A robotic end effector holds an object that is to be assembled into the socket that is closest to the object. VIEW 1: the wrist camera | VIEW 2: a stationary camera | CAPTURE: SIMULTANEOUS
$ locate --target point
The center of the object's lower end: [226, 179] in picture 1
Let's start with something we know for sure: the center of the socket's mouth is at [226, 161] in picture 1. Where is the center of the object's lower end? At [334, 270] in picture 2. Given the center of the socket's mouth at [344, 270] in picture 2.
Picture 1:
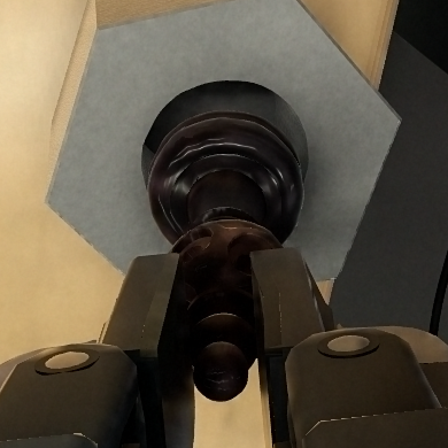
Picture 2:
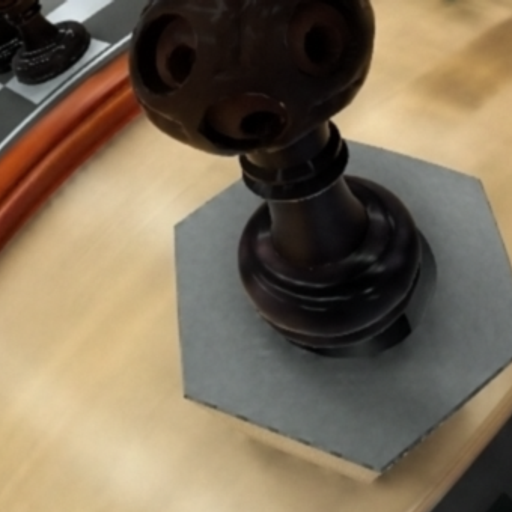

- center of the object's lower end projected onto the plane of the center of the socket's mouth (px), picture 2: [335, 279]

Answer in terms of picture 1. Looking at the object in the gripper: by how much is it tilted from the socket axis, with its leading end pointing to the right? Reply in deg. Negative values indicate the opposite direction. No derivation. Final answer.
8

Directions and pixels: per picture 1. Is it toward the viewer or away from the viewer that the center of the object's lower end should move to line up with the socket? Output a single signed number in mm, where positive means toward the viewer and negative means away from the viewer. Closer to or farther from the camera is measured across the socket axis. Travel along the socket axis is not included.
2.1

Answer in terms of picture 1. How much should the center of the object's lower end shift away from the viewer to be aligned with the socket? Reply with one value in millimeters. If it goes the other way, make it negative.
-2.1
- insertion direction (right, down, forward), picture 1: [-0.15, -0.35, 0.92]

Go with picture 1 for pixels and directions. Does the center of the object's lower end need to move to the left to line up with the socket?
no

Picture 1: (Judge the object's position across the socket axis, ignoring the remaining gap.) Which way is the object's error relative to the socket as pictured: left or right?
Left
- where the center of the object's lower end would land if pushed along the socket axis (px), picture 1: [223, 173]
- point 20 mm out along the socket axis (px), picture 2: [341, 202]
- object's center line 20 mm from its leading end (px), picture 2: [307, 193]
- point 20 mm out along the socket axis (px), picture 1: [241, 200]

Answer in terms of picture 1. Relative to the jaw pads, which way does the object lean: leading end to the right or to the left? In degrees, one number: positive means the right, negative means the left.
1
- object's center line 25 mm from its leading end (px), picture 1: [225, 236]
